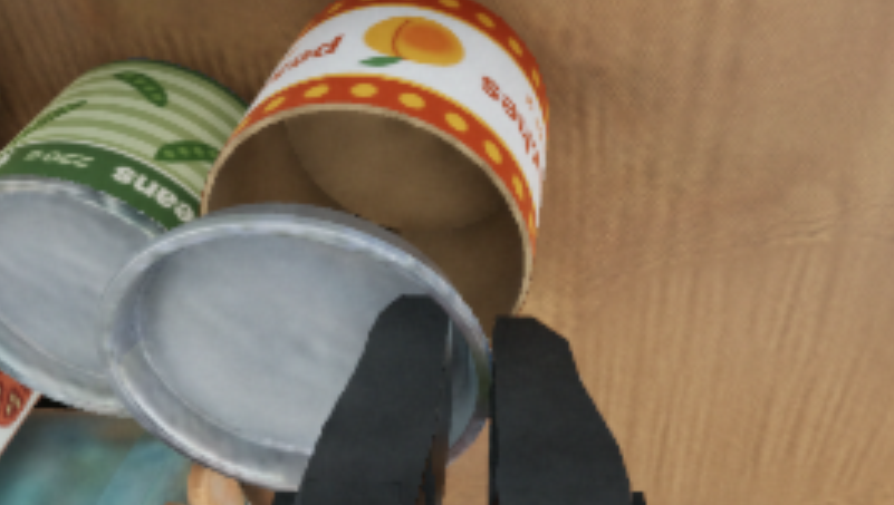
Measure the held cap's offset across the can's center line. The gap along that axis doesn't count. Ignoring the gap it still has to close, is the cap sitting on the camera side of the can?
No
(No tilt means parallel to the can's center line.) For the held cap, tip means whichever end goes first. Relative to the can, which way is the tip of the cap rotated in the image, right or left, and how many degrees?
Left, 5 degrees
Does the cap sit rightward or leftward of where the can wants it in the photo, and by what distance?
Leftward, 4.3 mm
